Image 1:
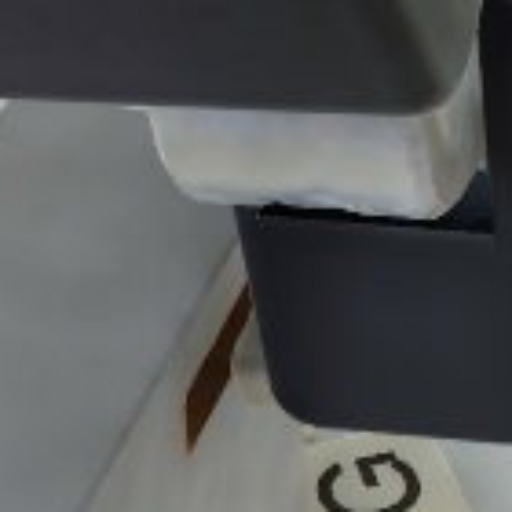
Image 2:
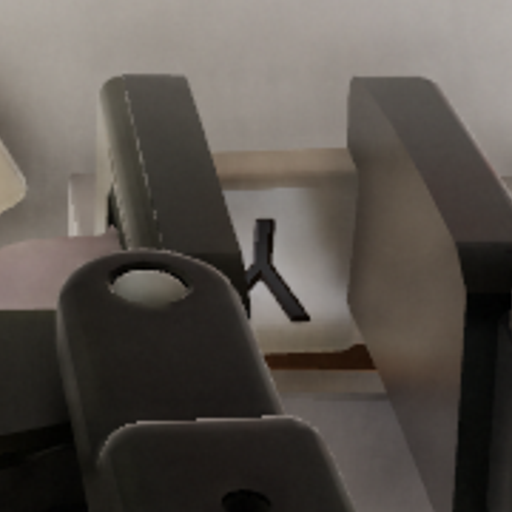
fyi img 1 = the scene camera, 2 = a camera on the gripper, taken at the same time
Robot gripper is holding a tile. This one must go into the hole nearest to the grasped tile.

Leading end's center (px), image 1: (267, 301)
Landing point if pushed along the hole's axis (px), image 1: (248, 298)
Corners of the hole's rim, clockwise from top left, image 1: (270, 237), (272, 293), (188, 456), (183, 398)
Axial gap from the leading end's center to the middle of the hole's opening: 1.6 mm

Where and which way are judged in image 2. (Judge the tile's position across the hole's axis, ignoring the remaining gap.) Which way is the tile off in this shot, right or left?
It's off to the left.

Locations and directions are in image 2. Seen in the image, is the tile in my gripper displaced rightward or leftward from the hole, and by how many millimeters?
Leftward, 4.0 mm
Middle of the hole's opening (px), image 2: (292, 356)

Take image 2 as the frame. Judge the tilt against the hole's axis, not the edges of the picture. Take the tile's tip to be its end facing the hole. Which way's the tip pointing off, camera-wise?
Away from the camera.

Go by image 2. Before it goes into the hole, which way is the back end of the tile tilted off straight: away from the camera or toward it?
The back end is tilted 16° toward the camera.
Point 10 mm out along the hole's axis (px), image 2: (294, 250)
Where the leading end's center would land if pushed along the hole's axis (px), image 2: (246, 360)
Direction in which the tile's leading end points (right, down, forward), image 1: [-0.95, 0.04, 0.32]

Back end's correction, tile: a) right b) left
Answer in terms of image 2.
b

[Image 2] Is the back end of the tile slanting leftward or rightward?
It slants rightward.
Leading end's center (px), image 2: (247, 343)

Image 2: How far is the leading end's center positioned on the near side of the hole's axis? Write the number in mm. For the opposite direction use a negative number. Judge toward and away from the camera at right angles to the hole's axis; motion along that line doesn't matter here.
1.8

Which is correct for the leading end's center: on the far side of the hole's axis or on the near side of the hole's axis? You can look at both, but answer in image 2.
Near side
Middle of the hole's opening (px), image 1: (231, 342)
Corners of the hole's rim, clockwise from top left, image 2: (176, 342), (398, 344), (412, 370), (182, 367)
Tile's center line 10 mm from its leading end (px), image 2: (253, 251)
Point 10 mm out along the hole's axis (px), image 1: (353, 364)

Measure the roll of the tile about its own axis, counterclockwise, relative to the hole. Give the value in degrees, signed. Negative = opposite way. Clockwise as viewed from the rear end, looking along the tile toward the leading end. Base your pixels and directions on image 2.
5

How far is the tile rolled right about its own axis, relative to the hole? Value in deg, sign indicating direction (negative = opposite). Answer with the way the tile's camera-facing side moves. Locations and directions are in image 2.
5
